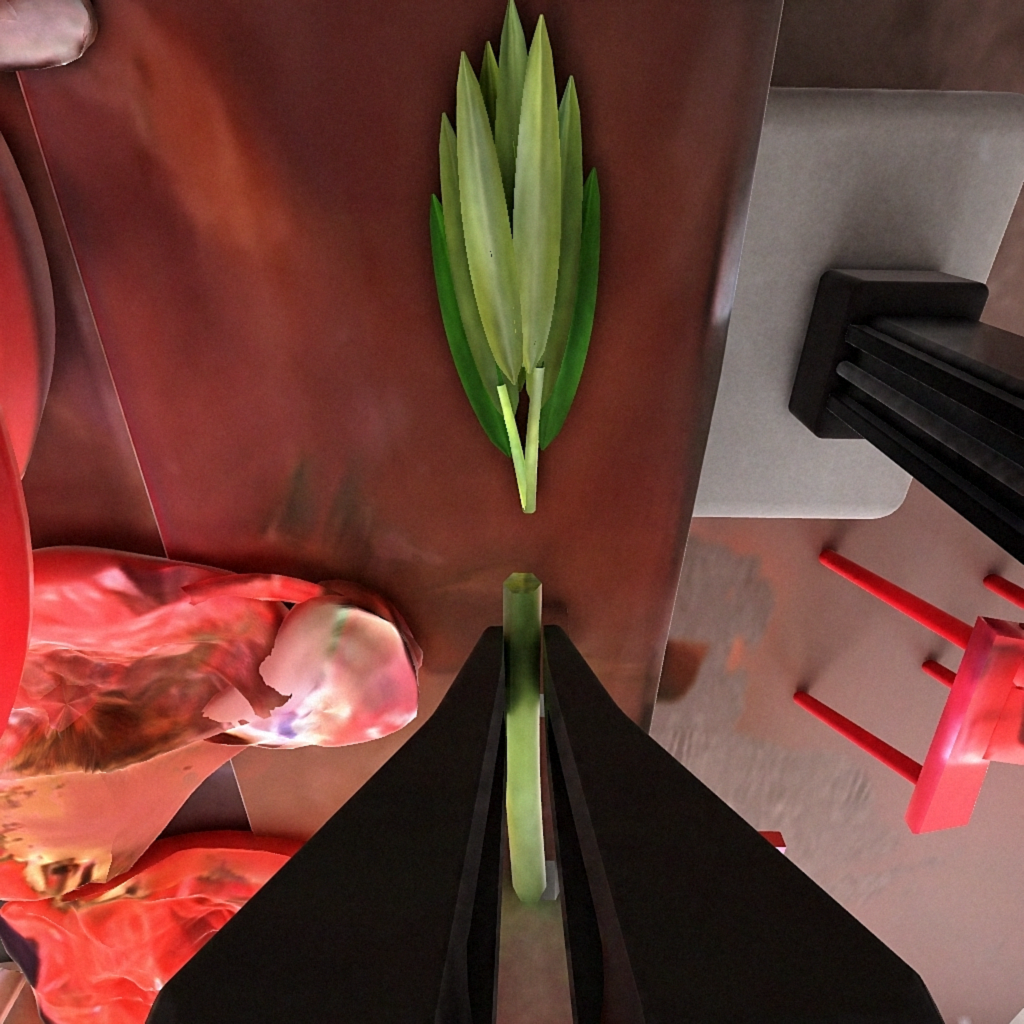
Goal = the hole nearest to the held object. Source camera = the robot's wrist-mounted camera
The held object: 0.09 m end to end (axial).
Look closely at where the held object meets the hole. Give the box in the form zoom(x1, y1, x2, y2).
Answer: zoom(450, 820, 600, 970)
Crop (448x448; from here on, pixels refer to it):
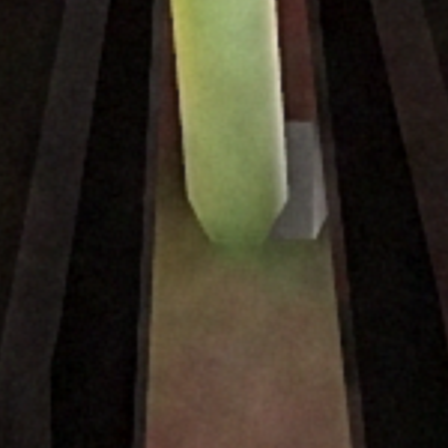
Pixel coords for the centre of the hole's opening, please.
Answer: (277, 178)
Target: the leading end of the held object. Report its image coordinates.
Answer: (237, 198)
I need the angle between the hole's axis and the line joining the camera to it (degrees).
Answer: 29
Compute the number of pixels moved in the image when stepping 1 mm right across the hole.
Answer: 12.4
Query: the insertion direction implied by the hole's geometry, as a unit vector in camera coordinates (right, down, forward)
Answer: [0.04, 0.87, 0.50]
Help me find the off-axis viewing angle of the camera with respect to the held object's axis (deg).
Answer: 28
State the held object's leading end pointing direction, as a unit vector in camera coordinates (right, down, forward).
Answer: [0.03, 0.86, 0.51]
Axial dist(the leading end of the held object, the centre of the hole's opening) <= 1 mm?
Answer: Yes
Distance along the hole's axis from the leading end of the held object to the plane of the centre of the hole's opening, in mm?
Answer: 0.2 mm
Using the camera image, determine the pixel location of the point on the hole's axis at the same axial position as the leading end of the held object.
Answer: (277, 177)
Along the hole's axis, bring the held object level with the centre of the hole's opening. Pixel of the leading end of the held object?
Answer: (237, 199)
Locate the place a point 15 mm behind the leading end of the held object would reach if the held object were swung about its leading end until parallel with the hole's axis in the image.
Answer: (233, 85)
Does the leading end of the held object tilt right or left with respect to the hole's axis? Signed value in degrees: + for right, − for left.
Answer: 0
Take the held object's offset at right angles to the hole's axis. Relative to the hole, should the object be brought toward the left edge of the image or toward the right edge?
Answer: It should be brought toward the right edge.
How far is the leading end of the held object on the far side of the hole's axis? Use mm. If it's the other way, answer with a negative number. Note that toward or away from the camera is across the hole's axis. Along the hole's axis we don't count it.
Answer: -1.6
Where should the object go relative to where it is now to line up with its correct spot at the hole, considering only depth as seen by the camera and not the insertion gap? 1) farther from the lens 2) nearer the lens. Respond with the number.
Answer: 1
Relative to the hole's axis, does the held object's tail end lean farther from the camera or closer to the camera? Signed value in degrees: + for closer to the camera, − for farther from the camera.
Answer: 1
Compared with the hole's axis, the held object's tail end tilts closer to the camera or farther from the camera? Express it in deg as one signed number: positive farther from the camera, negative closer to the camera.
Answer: -1
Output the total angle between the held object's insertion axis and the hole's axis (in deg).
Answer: 1
